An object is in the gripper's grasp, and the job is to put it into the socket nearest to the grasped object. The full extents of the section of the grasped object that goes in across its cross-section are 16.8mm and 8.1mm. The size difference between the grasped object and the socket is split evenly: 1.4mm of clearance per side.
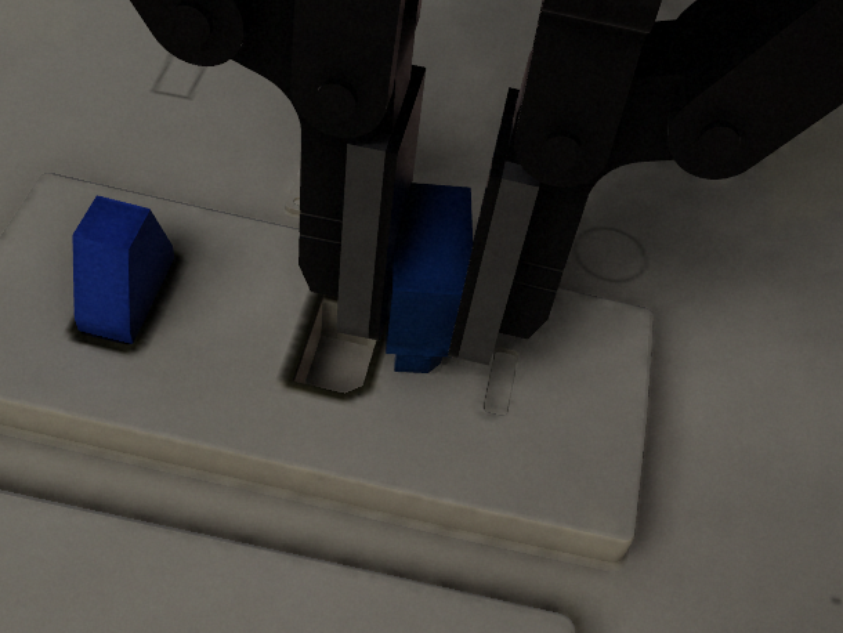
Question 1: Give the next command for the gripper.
Tilt the object's upper end 6 degrees away from the viewer, pivoting on its leading end. Twist it 12 degrees clockwise, as seen from its upper end. Move the object 13.0 mm to the left and 3.1 mm toward the viewer. Then push it straight in.

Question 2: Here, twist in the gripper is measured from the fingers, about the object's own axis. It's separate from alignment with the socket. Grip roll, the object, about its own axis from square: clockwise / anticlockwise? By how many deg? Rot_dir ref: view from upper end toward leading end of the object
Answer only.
anticlockwise, 11 degrees
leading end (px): [417, 331]
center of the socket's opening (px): [340, 342]
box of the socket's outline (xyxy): [294, 294, 381, 389]
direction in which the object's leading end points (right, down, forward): [-0.15, 0.50, 0.86]
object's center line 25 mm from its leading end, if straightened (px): [433, 228]
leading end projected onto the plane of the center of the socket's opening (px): [417, 337]
